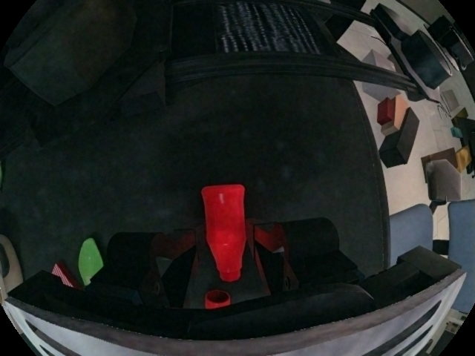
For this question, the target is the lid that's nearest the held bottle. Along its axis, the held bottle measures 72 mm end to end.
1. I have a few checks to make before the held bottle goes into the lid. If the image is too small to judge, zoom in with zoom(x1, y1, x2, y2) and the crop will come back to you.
zoom(150, 180, 290, 320)
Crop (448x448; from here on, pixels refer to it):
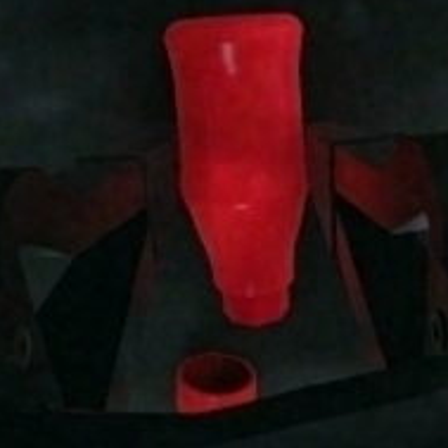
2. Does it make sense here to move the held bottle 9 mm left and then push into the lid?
Not yet. Tilt the held bottle's tail end 8° right, pivoting on its leading end. Then make that move, and guide it straight in.
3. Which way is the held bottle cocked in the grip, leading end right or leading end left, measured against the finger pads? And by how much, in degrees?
left, 1°
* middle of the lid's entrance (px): (216, 373)
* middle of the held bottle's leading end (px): (256, 309)
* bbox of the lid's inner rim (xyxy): [183, 355, 250, 393]
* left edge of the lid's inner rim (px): (182, 370)
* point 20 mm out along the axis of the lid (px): (219, 310)
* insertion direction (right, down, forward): [-0.07, 1.00, -0.02]
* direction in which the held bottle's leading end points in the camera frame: [0.07, 1.00, 0.01]
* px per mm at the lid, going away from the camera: 2.2
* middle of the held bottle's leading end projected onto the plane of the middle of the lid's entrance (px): (251, 374)
